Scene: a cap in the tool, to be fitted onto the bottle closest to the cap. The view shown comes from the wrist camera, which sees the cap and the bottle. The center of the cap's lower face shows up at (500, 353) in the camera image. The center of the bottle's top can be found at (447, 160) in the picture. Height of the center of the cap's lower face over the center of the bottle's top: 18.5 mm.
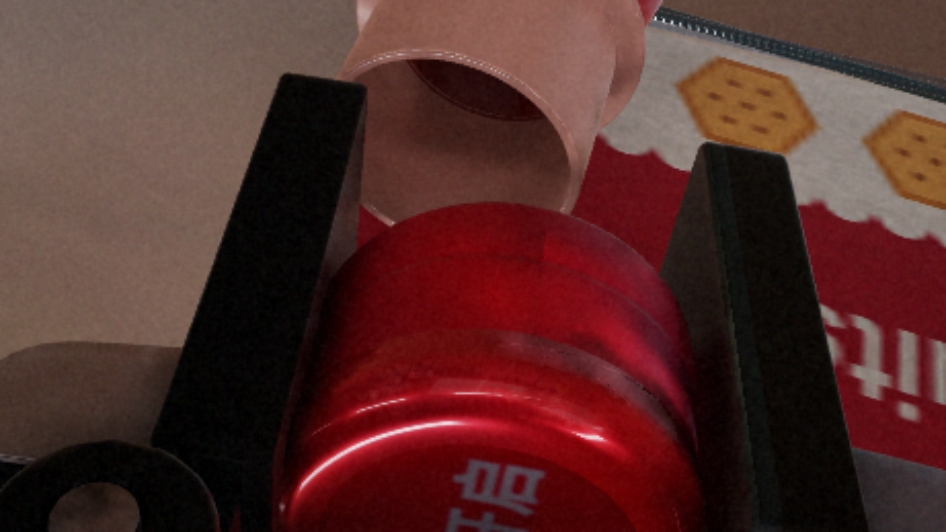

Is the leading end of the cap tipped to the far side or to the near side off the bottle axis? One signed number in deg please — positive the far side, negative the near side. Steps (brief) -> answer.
Leading end at (500, 353)
10 mm back along its center line: (490, 450)
If it were straight, that would be at (467, 466)
The difference has a component of 18.0 px to the near side
At about 7.48 px/mm, that's 18.0 / 7.48 = 2.4 mm
Its back end leans asin(2.4 / 10) = 14° that way, so its leading end points to the far side
Answer: +14
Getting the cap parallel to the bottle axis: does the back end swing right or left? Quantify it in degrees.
6° left
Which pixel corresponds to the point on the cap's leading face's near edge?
(553, 204)
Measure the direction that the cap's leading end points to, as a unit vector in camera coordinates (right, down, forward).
[0.11, -0.58, 0.81]
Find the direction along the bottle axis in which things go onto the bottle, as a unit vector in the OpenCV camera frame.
[0.27, -0.72, 0.65]
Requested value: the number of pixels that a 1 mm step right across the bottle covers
11.5
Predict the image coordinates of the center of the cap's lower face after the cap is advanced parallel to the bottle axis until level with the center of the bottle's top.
(551, 184)
